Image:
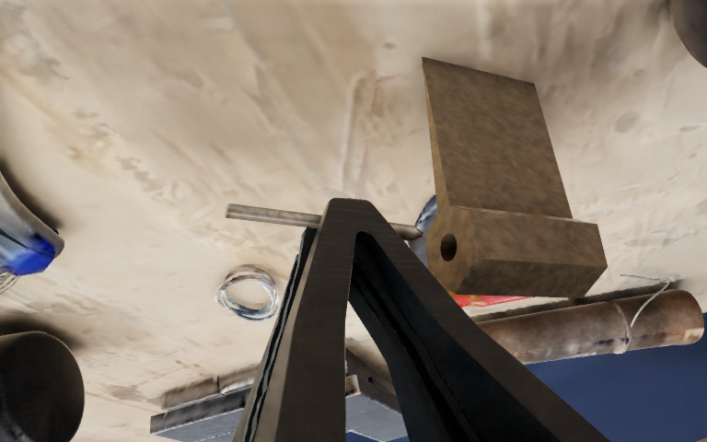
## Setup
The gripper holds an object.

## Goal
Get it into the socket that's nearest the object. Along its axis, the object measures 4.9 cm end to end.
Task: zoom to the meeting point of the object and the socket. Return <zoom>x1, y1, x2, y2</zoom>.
<zoom>370, 190, 490, 310</zoom>
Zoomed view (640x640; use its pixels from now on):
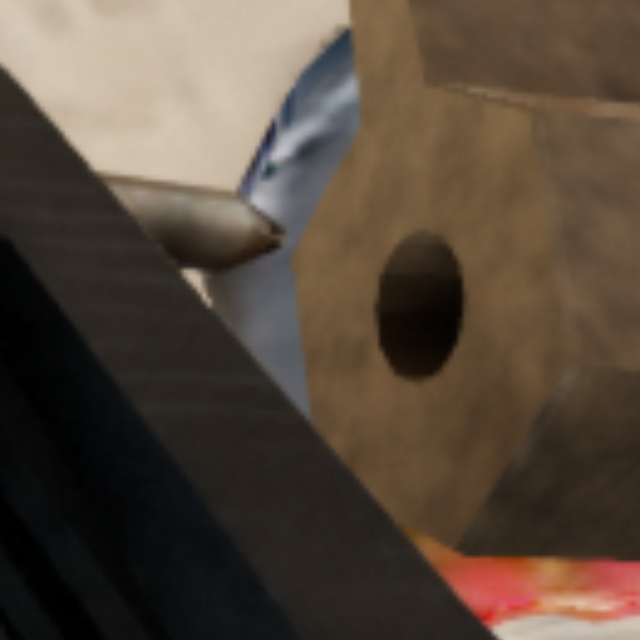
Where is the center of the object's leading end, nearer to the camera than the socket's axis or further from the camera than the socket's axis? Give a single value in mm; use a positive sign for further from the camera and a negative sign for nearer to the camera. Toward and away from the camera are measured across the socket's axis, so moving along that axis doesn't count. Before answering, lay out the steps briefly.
Leading end at (278, 237), socket at (419, 306)
Gap along the axis ≈ 9.2 mm
Pushed straight in, it lands at (443, 251)
Its miss has a component of 20.2 px nearer to the camera
Scale that way ≈ 11.96 px/mm
Offset = 20.2 / 11.96 = 1.7 mm
Final answer: -1.7
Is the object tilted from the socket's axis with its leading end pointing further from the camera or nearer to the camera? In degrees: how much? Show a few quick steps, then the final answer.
If it were straight, the object would be seen about 58° from end-on
It's seen about 59° from end-on
Its rear end leans 59 - 58 = 1° further from the camera, so its leading end points nearer to the camera
Final answer: Nearer, 1°
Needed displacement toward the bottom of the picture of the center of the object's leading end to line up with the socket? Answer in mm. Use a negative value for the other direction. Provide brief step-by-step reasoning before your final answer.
Leading end at (278, 237), socket at (419, 306)
Gap along the axis ≈ 9.2 mm
Pushed straight in, it lands at (443, 251)
Its miss has a component of 56.9 px toward the top of the picture
Scale that way ≈ 20.57 px/mm
Offset = 56.9 / 20.57 = 2.8 mm
Final answer: 2.8
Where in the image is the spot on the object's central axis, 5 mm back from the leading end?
(185, 226)
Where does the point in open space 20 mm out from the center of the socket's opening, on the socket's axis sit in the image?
(52, 280)
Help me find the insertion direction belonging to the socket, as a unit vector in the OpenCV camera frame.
[0.91, 0.08, 0.41]
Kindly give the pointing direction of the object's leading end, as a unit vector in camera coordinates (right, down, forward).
[0.91, 0.12, 0.40]
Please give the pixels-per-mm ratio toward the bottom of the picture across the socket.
20.5
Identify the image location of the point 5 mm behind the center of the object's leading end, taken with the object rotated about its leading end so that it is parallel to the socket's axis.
(185, 230)
